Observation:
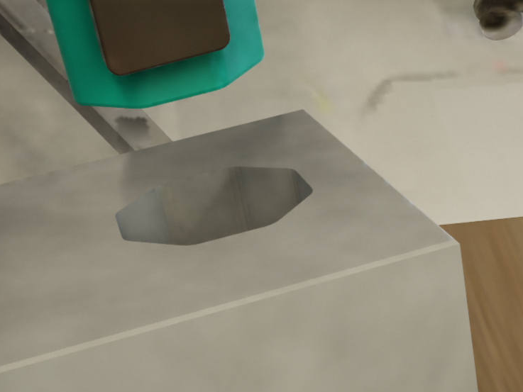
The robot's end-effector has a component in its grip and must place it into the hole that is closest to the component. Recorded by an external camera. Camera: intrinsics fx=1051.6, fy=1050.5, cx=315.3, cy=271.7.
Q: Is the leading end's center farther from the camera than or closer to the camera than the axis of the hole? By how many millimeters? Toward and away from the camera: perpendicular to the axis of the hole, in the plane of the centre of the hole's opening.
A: Closer, 0.2 mm
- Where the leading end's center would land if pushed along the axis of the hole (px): (197, 206)
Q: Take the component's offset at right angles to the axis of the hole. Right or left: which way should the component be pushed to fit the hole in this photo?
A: It should be pushed to the right.
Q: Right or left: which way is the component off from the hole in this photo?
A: It's off to the left.
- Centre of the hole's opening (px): (212, 202)
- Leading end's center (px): (166, 70)
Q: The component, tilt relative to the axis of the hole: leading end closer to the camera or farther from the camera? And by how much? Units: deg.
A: Farther, 5°
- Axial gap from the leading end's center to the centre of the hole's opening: 28.7 mm
